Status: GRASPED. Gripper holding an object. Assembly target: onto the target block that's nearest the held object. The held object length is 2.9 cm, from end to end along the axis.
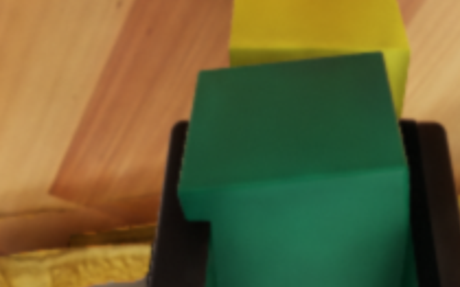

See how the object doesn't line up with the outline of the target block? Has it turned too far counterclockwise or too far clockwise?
counterclockwise
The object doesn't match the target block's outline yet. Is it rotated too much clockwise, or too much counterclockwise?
It's rotated too much counterclockwise.
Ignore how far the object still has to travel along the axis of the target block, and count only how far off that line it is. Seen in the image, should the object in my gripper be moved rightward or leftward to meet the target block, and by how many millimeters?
Rightward, 2.9 mm
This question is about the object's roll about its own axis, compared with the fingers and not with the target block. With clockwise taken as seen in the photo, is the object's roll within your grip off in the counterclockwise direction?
Yes
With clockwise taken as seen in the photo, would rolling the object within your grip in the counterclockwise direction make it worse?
Yes
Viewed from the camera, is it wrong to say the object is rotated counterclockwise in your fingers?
No
